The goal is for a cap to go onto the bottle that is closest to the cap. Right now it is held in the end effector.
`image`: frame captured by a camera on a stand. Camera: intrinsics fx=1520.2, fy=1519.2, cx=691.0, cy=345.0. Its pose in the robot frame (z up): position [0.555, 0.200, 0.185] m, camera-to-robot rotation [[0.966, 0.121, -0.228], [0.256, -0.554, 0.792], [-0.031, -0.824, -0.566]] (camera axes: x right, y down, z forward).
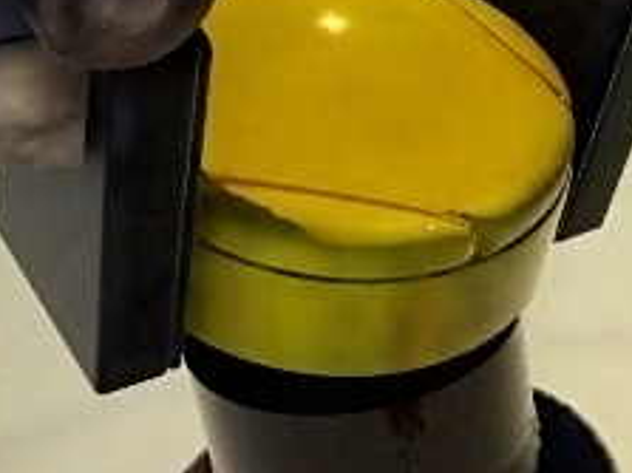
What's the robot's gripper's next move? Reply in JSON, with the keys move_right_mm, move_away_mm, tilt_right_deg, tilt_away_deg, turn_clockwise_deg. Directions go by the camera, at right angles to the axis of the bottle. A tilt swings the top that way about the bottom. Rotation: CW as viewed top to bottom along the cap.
{"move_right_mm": -0.1, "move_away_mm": -0.4, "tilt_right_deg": -11, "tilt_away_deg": 15, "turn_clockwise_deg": 0}
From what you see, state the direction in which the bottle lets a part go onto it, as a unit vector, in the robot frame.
[0.00, 0.00, -1.00]
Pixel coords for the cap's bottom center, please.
(337,217)
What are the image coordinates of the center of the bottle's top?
(354,314)
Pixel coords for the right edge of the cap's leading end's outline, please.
(543,213)
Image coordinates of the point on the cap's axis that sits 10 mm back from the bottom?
(344,133)
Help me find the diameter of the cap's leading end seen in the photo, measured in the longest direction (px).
439
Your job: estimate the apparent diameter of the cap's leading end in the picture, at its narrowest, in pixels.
289
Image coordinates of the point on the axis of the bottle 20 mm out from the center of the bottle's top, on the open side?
(319,126)
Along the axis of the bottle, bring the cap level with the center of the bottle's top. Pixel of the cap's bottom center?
(355,312)
